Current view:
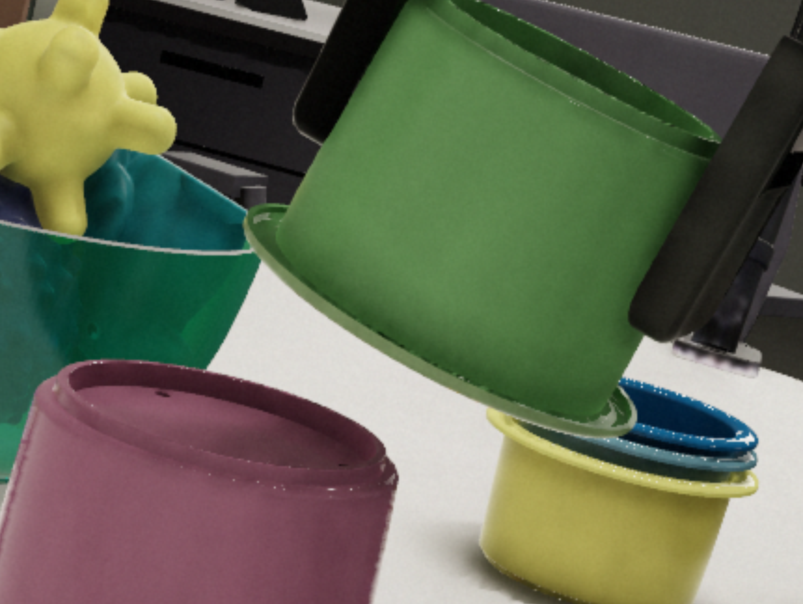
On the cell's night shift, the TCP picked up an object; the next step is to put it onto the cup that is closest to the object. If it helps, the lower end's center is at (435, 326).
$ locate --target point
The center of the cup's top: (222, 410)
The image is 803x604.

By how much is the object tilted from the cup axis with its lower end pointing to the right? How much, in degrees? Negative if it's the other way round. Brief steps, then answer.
Lower end at (435, 326)
30 mm back along its center line: (551, 114)
If it were straight, that would be at (496, 92)
The difference has a component of 57.8 px to the right
At about 8.23 px/mm, that's 57.8 / 8.23 = 7.0 mm
Its tail end leans asin(7.0 / 30) = 13° that way, so its lower end points to the left
=> -13

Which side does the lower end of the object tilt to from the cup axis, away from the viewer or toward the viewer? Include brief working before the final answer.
If it were straight, the object would be seen about 80° from end-on
It's seen about 77° from end-on
Its tail end leans 80 - 77 = 3° toward the viewer, so its lower end points away from the viewer
=> Away

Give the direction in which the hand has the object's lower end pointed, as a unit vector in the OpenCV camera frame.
[-0.45, 0.85, 0.29]

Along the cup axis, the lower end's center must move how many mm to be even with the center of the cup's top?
16.6 mm

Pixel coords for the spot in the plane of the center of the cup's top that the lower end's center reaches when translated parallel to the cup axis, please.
(402, 452)
